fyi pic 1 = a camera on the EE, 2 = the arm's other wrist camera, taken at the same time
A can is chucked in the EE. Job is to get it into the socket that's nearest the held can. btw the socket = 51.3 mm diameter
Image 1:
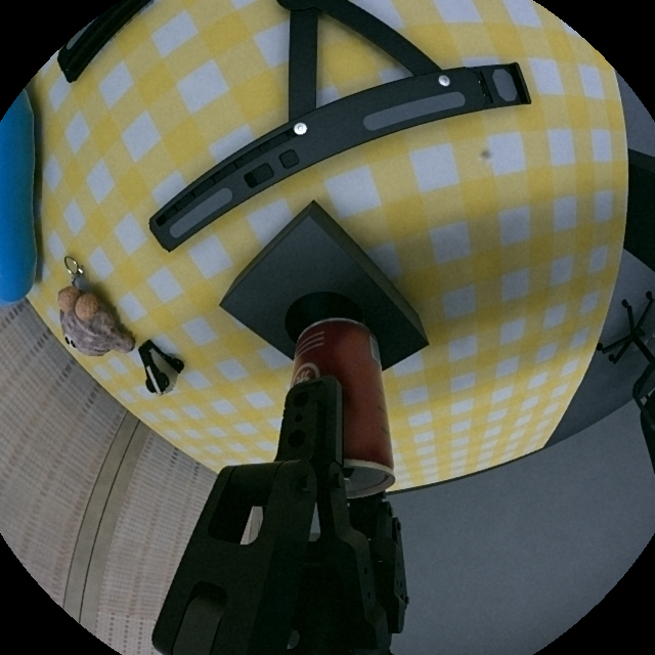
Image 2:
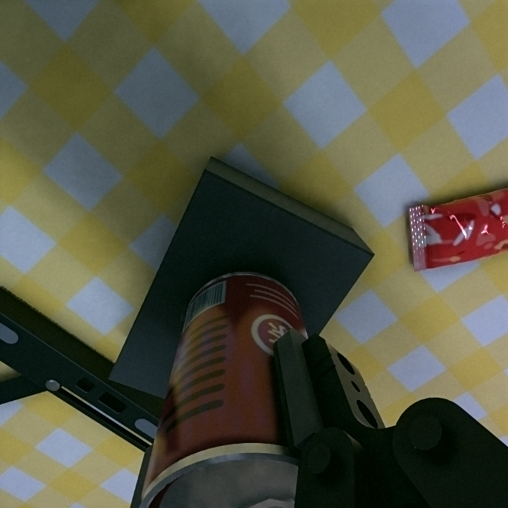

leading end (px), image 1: x=337, y=348

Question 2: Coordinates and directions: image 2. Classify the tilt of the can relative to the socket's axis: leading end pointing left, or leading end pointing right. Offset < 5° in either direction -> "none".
none

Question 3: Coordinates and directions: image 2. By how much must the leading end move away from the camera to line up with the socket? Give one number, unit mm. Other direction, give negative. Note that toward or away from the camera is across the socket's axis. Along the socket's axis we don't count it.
10.6

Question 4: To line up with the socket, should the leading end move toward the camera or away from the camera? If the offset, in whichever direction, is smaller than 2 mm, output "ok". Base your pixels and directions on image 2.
away
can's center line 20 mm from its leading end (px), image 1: x=337, y=372
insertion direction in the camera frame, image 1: [0.03, -0.63, 0.78]
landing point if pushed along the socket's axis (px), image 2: x=243, y=306
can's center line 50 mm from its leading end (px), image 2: x=245, y=410
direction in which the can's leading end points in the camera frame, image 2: [-0.04, -0.39, 0.92]

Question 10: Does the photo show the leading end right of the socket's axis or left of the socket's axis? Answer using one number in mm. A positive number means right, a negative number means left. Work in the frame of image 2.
4.4

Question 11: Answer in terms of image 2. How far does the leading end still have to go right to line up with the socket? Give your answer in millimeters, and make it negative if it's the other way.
-4.4
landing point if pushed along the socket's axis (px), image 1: x=337, y=335
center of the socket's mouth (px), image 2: x=233, y=325
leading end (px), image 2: x=243, y=321
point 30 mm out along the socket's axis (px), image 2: x=232, y=368
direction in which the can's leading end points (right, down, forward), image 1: [0.03, -0.64, 0.77]
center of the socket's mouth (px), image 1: x=324, y=325
